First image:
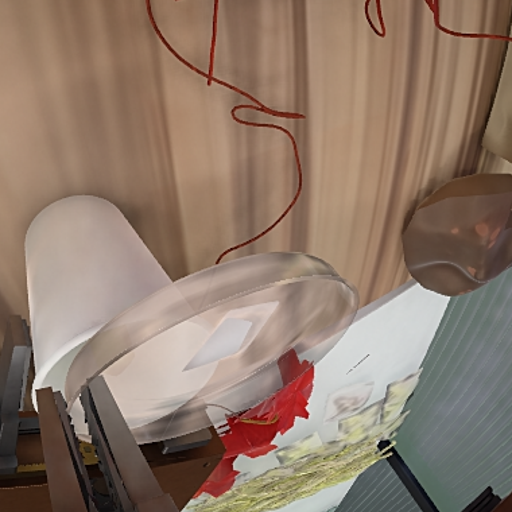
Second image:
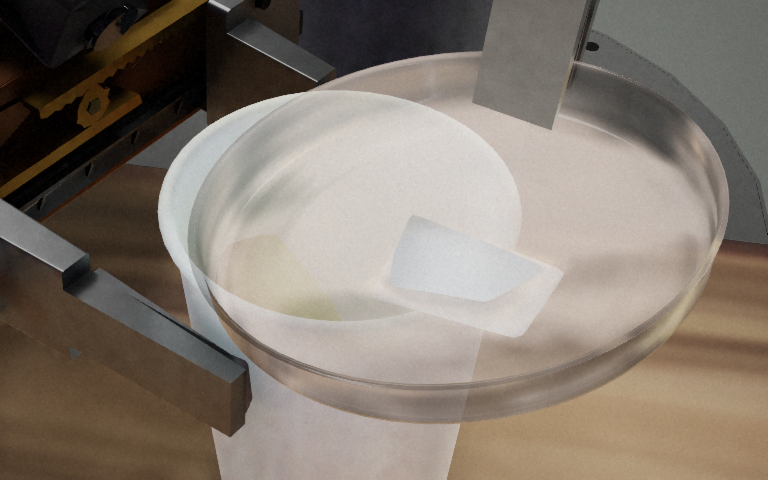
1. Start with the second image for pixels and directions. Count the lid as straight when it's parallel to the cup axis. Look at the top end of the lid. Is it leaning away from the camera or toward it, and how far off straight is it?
Away from the camera, 3 degrees
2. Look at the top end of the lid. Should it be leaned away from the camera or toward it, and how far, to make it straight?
Toward the camera, 3 degrees
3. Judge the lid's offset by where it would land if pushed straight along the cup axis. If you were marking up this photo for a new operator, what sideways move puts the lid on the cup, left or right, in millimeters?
Left, 22.2 mm
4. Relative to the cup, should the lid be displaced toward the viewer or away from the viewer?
Away from the viewer
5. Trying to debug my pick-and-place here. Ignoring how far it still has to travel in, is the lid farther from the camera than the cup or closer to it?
Closer
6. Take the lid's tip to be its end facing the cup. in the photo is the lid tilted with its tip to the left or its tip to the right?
right
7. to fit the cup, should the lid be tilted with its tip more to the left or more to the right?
left
